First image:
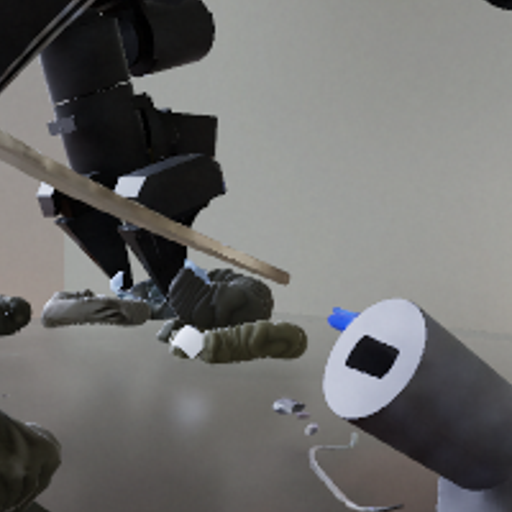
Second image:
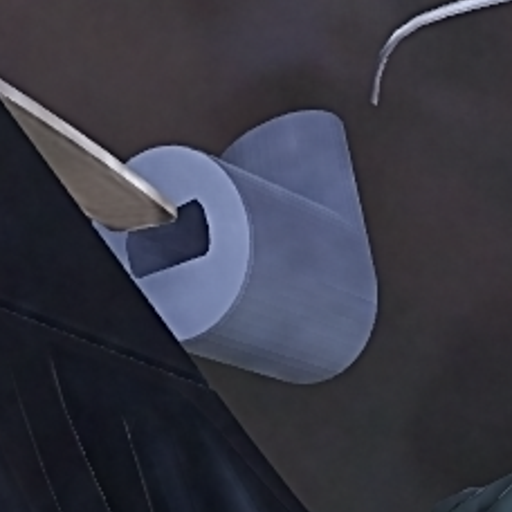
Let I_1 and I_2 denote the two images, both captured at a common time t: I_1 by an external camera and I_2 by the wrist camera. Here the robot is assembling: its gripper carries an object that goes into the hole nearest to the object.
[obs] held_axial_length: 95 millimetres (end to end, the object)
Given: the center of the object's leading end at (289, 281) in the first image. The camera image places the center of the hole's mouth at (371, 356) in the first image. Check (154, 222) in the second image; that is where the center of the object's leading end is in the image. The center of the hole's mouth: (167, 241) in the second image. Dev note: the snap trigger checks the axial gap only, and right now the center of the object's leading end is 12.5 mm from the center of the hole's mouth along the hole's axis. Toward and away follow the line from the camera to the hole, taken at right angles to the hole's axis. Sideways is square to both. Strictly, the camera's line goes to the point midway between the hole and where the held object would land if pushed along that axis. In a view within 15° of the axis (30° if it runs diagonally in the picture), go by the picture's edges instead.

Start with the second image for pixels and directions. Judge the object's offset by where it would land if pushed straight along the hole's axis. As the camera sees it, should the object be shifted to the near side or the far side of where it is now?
the far side
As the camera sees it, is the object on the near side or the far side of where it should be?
the near side
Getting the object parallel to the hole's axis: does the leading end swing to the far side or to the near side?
far side
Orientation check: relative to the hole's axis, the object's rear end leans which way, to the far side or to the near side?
far side
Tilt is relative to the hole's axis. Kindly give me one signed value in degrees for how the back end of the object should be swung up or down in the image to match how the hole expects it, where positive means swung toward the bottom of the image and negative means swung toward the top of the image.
+7°
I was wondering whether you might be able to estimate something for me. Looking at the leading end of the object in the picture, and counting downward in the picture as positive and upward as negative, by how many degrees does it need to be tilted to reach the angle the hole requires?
-7°
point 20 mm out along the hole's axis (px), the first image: (250, 272)
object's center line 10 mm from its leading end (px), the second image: (89, 181)
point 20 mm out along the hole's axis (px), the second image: (50, 197)
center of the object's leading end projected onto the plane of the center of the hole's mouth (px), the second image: (224, 249)
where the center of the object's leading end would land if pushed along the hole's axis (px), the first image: (358, 330)
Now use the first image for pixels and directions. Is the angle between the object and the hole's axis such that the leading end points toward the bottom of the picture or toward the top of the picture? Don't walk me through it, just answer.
up
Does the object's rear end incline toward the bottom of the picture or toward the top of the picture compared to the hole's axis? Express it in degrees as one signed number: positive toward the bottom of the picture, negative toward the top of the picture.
8
